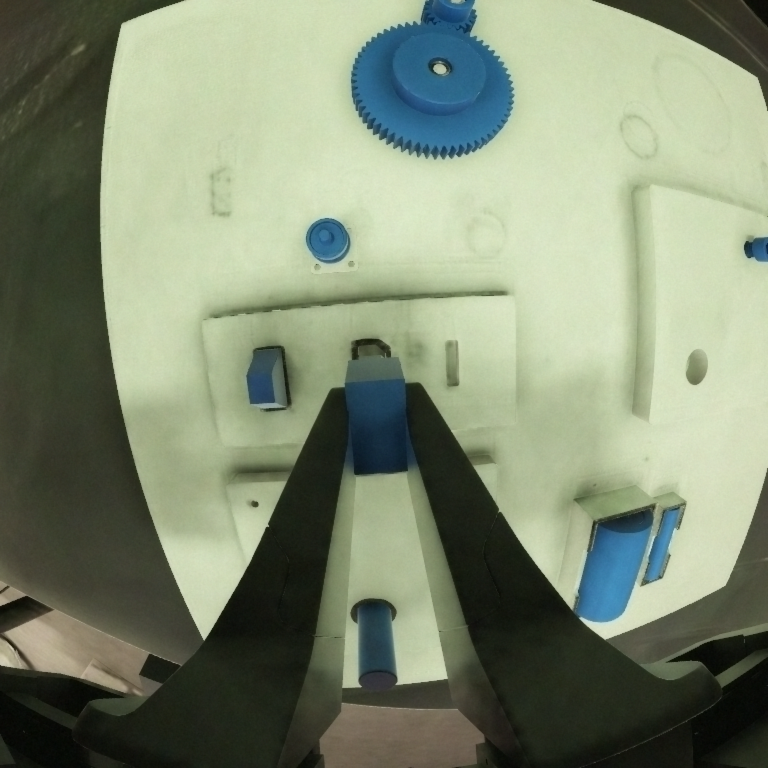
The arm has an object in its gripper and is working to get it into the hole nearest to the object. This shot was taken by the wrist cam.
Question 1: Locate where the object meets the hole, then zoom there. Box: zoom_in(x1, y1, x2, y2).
zoom_in(290, 290, 460, 460)
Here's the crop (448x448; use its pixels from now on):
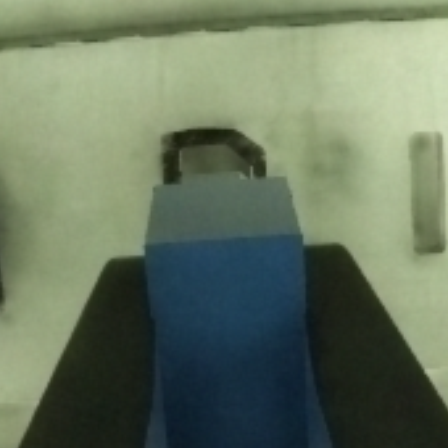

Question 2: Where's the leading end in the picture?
[226, 251]

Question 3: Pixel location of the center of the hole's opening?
[220, 211]

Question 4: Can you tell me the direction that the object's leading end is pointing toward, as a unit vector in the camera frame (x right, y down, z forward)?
[-0.04, -0.33, 0.94]

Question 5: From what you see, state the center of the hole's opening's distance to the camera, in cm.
13.9 cm

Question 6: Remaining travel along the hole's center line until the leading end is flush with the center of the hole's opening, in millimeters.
Hard to tell when looking along the axis: probably 28 to 43 mm. A side view would settle it.

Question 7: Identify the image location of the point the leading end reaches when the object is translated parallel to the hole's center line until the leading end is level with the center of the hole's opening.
[217, 190]

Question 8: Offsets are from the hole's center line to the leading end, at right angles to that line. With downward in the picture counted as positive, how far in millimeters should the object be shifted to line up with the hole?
+2.9 mm

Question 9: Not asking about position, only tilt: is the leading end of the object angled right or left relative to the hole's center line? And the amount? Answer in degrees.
1° right

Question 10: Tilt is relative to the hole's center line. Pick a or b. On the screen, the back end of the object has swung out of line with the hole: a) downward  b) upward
a

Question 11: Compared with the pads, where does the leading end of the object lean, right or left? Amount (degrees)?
0°
